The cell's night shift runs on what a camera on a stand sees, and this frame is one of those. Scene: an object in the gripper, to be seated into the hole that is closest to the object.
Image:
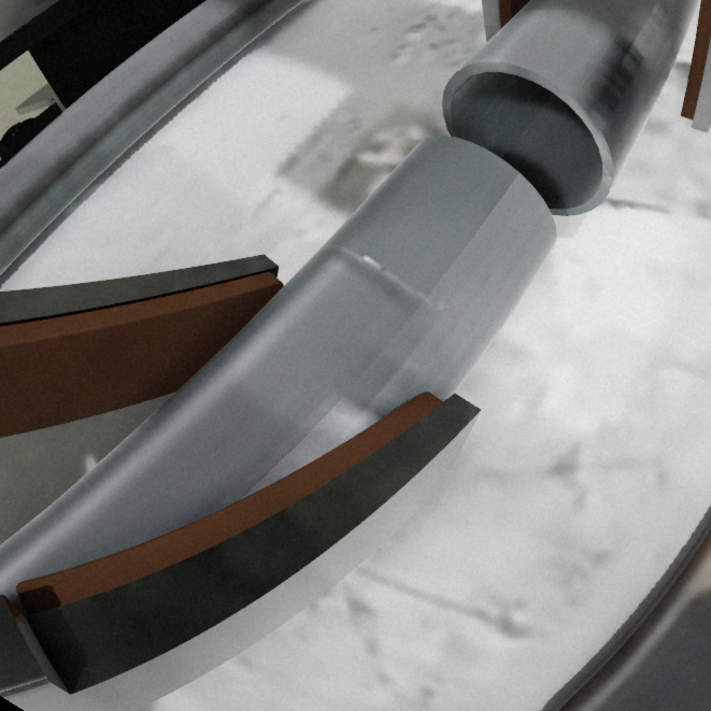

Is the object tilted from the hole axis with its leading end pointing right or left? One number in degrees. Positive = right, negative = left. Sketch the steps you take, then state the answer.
Leading end at (481, 202)
50 mm back along its center line: (250, 456)
If it were straight, that would be at (249, 454)
The difference has a component of 2.3 px right
At about 7.69 px/mm, that's 2.3 / 7.69 = 0.3 mm
Its tail end leans asin(0.3 / 50) = 0° that way
Answer: 0

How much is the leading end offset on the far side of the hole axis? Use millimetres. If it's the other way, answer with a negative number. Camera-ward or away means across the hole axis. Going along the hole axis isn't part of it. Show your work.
Leading end at (481, 202), hole at (523, 144)
Gap along the axis ≈ 12.4 mm
Pushed straight in, it lands at (521, 150)
Its miss has a component of 6.1 px farther from the camera
Scale that way ≈ 3.51 px/mm
Offset = 6.1 / 3.51 = 1.7 mm
Answer: 1.7

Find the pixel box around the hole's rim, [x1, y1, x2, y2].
[452, 70, 603, 206]

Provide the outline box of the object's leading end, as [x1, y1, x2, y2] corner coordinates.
[413, 135, 557, 259]

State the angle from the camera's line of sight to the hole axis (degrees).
54

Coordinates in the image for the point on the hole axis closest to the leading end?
(482, 196)
